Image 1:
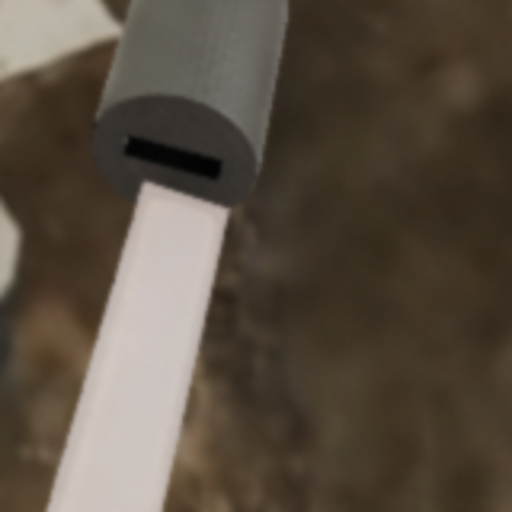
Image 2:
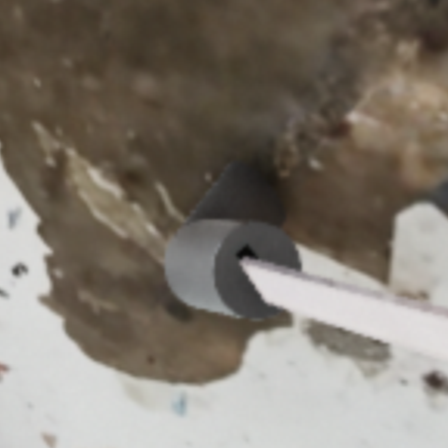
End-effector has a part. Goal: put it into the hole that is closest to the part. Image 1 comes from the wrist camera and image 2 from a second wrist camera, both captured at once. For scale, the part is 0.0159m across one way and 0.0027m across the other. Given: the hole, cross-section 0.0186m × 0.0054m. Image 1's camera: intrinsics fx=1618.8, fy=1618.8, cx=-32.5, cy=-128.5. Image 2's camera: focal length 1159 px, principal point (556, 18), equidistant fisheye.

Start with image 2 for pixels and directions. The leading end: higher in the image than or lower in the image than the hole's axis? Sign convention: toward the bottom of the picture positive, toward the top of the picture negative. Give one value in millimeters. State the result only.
2.9
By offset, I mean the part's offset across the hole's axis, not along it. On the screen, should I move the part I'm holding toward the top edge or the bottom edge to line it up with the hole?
top
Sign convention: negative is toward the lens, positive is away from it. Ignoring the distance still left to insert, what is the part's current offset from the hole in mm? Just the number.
-7.8
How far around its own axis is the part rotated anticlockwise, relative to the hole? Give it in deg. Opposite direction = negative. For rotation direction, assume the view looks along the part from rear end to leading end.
-4
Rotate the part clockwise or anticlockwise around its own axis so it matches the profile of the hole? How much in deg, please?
anticlockwise, 4°
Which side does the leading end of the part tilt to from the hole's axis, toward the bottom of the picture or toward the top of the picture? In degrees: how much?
up, 3°
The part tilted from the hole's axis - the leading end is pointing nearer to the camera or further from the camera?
further
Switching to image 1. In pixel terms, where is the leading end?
(184, 200)
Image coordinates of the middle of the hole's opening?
(173, 157)
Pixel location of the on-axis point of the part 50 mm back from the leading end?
(129, 413)
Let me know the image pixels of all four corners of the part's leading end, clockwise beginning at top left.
(144, 180), (229, 209), (225, 220), (140, 191)
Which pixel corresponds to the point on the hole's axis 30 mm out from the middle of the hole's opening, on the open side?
(144, 274)
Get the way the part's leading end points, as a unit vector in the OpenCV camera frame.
[0.28, -0.50, 0.82]
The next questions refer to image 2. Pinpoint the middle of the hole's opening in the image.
(258, 271)
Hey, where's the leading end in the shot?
(255, 279)
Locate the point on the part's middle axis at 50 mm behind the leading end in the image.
(321, 299)
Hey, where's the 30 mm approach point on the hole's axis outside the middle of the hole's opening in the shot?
(296, 275)
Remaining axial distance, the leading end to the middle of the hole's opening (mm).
17.1 mm
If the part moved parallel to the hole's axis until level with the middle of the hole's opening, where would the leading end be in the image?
(235, 276)
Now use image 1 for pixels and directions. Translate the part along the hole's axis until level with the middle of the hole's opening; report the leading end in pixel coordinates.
(199, 135)
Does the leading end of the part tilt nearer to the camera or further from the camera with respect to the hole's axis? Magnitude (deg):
further, 4°
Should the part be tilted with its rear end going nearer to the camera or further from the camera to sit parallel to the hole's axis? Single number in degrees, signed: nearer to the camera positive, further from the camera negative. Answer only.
-4
